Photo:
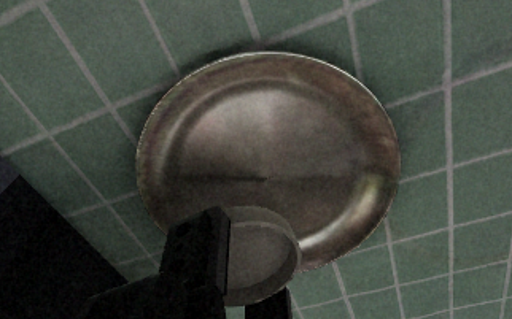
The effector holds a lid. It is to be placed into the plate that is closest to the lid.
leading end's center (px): (239, 251)
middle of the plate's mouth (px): (266, 192)
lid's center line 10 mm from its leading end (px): (243, 266)
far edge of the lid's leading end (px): (240, 288)
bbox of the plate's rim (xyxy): [140, 58, 393, 274]
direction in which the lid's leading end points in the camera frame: [-0.23, -0.62, 0.75]
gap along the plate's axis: 38.2 mm
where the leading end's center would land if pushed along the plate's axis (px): (242, 201)
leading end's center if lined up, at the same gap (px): (268, 241)
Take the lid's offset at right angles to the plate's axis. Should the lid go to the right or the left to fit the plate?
It should go to the right.
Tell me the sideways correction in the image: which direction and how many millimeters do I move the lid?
Right, 13.2 mm
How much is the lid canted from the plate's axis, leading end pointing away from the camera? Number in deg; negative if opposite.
1
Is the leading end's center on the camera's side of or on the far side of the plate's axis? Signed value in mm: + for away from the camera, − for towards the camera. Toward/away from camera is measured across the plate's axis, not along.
6.6
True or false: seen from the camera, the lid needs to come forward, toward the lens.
True
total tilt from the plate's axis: 13 deg
